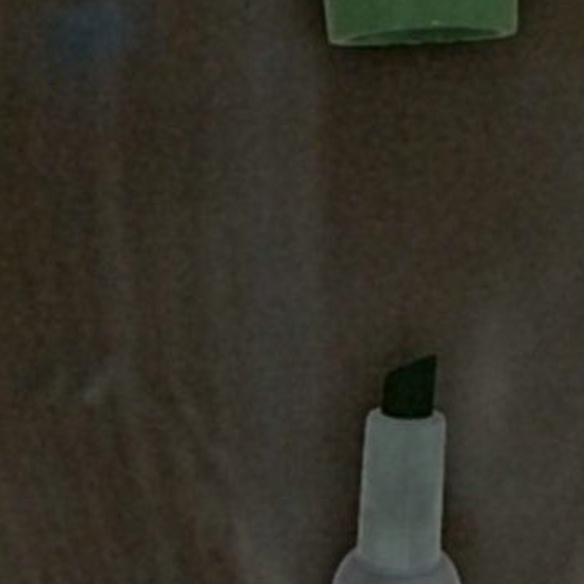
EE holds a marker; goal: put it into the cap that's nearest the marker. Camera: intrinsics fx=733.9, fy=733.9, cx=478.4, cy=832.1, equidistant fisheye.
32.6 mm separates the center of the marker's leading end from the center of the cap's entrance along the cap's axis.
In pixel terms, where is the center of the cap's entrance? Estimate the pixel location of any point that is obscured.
(422, 35)

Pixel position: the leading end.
(420, 353)

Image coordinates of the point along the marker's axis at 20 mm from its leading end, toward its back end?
(408, 528)

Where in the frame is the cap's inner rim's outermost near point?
(423, 27)

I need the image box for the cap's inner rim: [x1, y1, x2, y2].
[342, 26, 503, 43]

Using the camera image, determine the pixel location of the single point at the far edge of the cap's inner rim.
(422, 41)

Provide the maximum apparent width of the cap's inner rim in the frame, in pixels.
161 px

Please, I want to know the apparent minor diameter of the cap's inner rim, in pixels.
14 px

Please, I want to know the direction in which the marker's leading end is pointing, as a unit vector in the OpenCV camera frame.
[0.10, -0.67, -0.74]

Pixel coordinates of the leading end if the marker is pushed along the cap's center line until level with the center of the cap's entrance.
(401, 34)

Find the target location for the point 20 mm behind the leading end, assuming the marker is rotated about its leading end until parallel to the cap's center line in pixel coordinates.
(431, 517)

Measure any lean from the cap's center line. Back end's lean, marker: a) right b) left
b

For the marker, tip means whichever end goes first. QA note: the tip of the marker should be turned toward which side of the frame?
Left

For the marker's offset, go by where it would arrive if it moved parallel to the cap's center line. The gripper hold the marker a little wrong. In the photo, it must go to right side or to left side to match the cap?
Right side

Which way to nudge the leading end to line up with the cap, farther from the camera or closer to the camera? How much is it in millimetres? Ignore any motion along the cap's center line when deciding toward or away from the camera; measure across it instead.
Farther, 2 mm

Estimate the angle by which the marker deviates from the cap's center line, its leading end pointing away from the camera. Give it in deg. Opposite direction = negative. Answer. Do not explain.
+7.8
